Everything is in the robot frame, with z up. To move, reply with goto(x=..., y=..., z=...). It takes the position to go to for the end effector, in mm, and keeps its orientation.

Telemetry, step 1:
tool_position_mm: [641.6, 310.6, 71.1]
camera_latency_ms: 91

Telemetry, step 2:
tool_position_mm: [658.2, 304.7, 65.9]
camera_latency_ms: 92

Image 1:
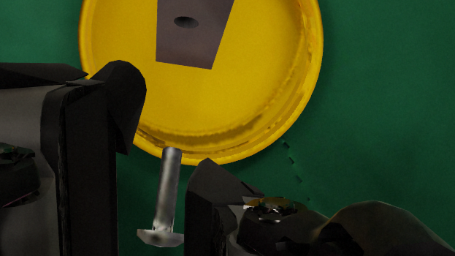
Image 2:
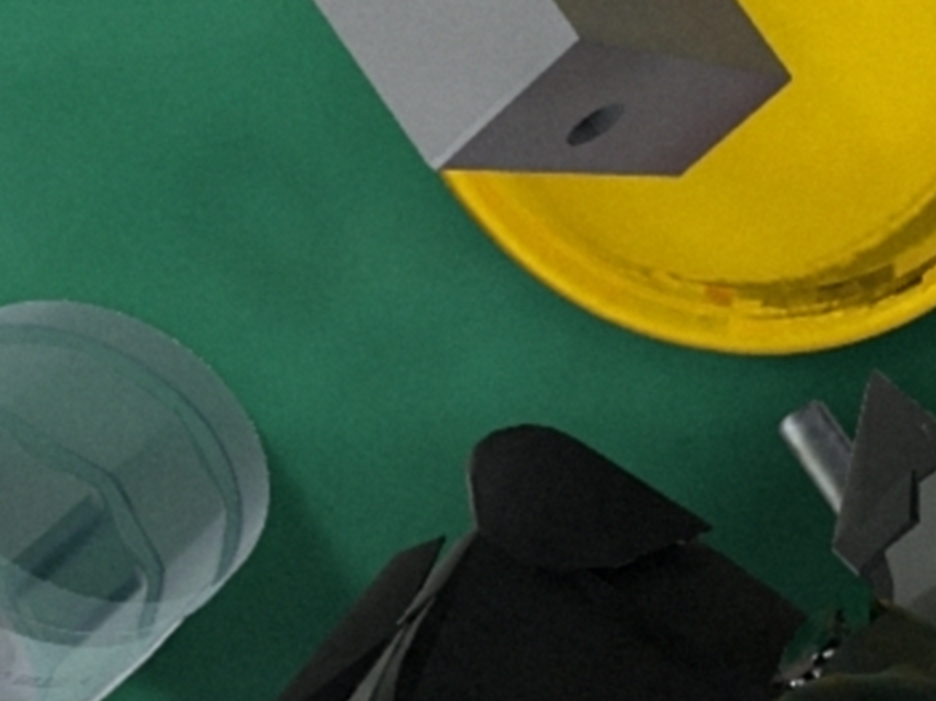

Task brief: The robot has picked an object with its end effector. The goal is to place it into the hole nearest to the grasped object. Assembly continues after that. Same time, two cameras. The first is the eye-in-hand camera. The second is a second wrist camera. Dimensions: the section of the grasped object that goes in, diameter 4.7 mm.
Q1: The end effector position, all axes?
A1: [658.2, 304.7, 65.9]
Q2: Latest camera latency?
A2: 92 ms
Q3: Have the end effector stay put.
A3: goto(x=658.2, y=304.7, z=65.9)
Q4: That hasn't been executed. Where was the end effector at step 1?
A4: [641.6, 310.6, 71.1]
